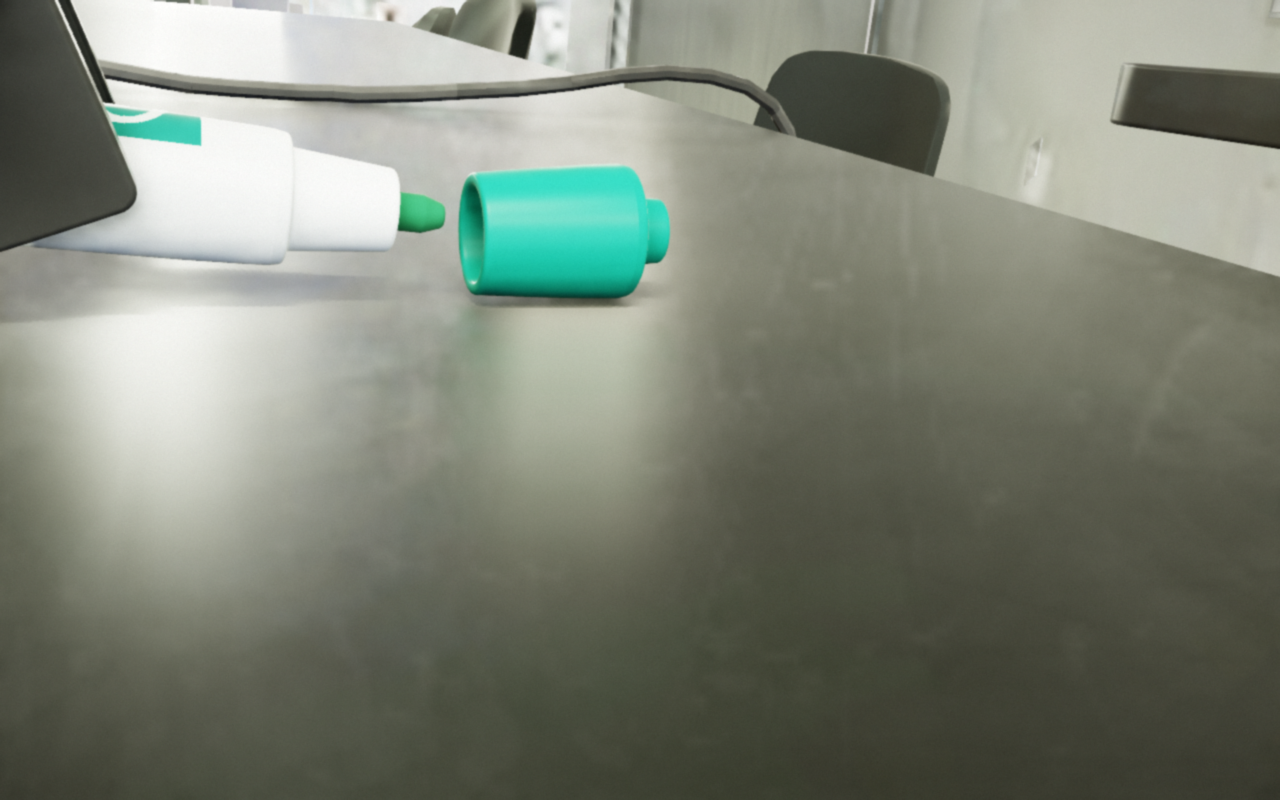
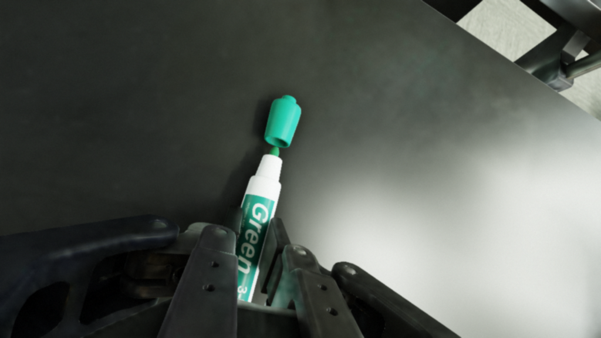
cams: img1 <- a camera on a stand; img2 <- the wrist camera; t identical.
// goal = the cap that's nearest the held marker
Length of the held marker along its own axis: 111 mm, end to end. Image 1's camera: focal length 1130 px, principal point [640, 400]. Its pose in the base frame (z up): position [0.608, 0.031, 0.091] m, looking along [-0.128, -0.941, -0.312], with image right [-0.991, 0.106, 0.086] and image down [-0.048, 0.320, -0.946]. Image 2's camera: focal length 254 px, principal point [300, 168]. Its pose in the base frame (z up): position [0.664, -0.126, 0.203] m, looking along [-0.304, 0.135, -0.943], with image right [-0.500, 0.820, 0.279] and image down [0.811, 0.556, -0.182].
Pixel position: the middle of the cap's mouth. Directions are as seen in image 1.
[471, 234]
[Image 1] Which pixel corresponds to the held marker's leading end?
[443, 216]
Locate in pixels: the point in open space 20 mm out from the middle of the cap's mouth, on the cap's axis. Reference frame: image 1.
[322, 231]
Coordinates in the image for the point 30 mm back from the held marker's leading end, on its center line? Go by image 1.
[208, 190]
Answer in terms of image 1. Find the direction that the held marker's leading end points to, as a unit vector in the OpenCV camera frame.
[0.91, 0.04, 0.41]
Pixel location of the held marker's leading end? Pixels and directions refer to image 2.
[276, 147]
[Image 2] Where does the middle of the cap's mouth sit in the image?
[276, 142]
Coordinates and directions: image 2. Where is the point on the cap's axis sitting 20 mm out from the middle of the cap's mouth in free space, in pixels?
[267, 174]
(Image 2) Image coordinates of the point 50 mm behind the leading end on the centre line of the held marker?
[250, 234]
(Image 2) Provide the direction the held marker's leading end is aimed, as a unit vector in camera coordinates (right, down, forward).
[0.22, -0.91, 0.34]
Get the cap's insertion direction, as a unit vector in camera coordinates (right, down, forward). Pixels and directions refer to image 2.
[0.25, -0.93, 0.26]
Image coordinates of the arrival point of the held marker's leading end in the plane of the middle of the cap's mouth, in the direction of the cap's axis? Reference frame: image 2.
[277, 140]
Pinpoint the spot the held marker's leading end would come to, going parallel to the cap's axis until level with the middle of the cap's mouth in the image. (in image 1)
[472, 216]
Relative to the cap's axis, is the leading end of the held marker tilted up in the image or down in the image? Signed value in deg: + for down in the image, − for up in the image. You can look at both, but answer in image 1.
5
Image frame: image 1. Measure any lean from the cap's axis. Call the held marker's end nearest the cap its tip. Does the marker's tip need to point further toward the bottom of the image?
No
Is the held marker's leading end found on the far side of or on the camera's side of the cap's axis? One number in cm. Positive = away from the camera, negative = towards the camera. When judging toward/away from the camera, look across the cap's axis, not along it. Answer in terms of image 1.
-0.06
